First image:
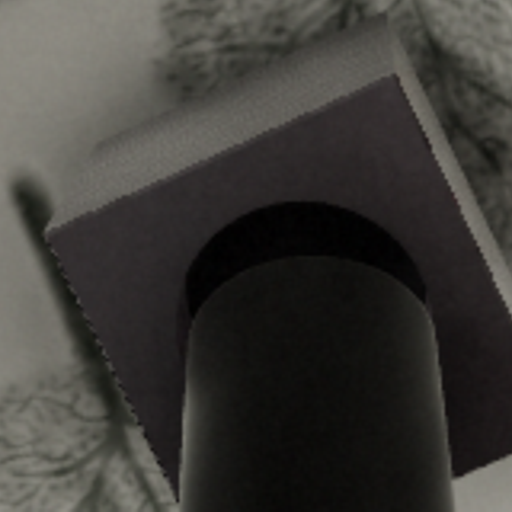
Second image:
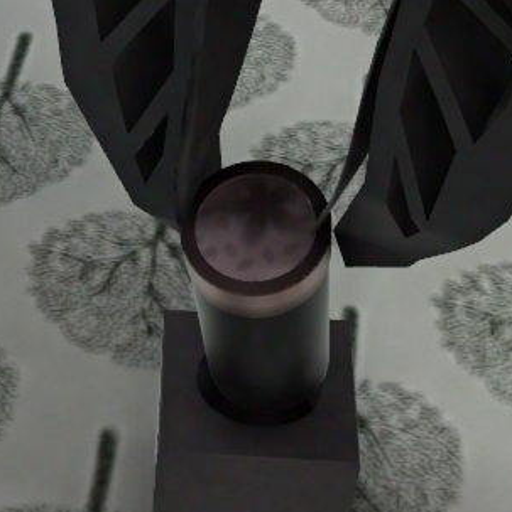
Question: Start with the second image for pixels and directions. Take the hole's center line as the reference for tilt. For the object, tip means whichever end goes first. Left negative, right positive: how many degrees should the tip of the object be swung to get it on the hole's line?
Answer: -5°
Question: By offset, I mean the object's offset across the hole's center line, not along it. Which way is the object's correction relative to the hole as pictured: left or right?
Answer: Left
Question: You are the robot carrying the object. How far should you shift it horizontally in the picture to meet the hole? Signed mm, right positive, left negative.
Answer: -1 mm
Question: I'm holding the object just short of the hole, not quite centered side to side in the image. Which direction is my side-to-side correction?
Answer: Leftward.
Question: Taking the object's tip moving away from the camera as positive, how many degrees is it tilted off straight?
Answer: 23°
